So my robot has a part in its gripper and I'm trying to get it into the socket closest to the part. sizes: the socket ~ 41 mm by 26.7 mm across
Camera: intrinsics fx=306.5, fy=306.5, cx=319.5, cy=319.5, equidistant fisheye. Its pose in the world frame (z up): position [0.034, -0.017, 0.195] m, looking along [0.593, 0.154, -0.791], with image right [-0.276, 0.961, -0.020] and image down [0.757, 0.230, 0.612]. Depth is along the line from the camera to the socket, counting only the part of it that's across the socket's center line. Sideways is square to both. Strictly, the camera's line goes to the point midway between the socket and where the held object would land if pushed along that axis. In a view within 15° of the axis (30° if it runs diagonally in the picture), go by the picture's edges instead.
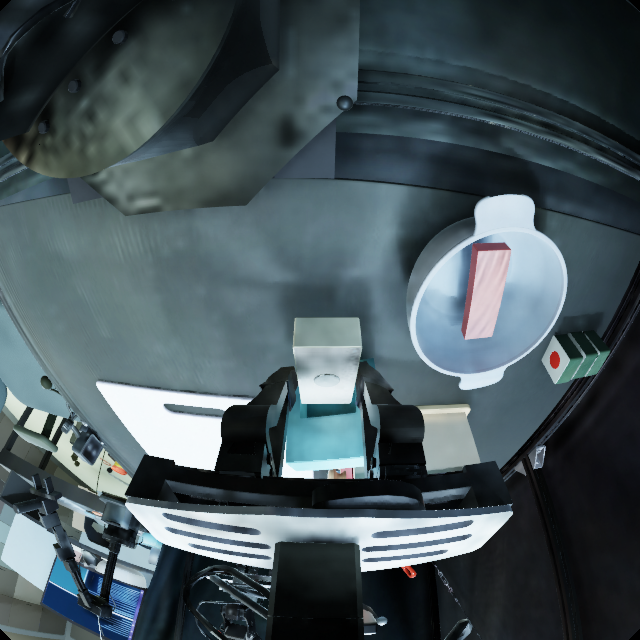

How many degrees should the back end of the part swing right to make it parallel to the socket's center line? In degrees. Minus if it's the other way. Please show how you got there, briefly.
Leading end at (326, 391)
50 mm back along its center line: (327, 351)
If it were straight, that would be at (309, 353)
The difference has a component of 16.8 px right
At about 1.7 px/mm, that's 16.8 / 1.7 = 9.9 mm
Its back end leans asin(9.9 / 50) = 11° that way, so its leading end points left
Answer: -11
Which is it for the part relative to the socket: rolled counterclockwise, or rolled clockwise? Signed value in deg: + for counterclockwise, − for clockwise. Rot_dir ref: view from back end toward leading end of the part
-1
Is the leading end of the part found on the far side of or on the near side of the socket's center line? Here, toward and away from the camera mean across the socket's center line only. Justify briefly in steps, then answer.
Leading end at (326, 391), socket at (327, 399)
Gap along the axis ≈ 6.7 mm
Pushed straight in, it lands at (327, 395)
Its miss has a component of 3.6 px to the far side
Scale that way ≈ 1.19 px/mm
Offset = 3.6 / 1.19 = 3.0 mm
Answer: far side
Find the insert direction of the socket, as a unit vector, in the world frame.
[0.86, 0.46, -0.20]
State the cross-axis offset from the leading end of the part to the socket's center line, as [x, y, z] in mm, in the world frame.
[0.9, -0.2, 3.3]
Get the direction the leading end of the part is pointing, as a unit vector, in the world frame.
[0.94, 0.27, -0.20]
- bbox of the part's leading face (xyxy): [301, 378, 350, 404]
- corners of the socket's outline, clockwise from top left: (300, 386), (353, 380), (356, 412), (299, 418)
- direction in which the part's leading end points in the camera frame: [0.00, 0.65, 0.76]
